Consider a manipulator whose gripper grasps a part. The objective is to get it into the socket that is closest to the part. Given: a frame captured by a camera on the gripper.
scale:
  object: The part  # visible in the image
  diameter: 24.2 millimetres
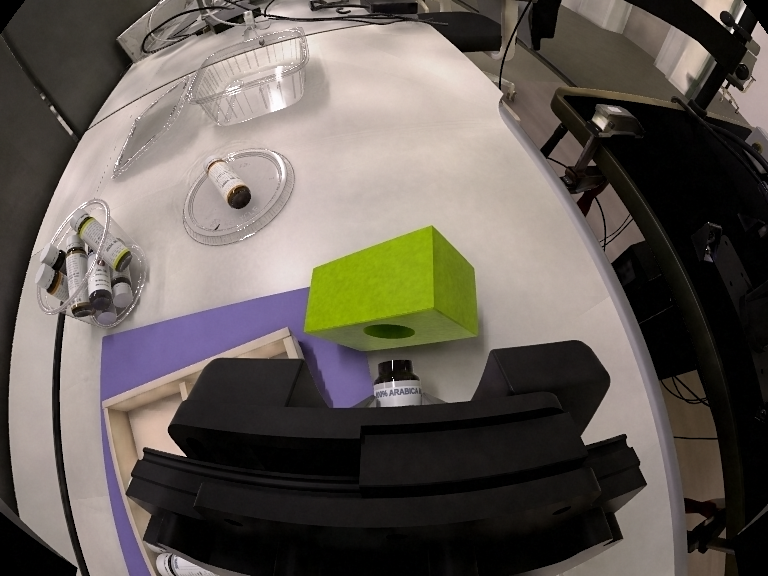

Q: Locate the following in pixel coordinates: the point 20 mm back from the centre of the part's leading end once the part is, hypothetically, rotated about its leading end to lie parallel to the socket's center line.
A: [393, 401]
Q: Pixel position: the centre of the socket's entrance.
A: [389, 332]
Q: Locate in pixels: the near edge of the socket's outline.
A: [389, 324]
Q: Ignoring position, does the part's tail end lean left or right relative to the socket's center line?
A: right
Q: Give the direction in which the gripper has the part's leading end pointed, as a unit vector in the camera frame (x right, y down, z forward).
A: [-0.08, -0.90, 0.42]
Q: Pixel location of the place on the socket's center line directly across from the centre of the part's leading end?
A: [387, 362]
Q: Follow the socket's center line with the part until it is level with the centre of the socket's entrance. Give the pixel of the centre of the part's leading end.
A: [396, 333]
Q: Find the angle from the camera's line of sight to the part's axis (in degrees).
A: 79 degrees
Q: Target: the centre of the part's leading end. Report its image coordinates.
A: [395, 363]
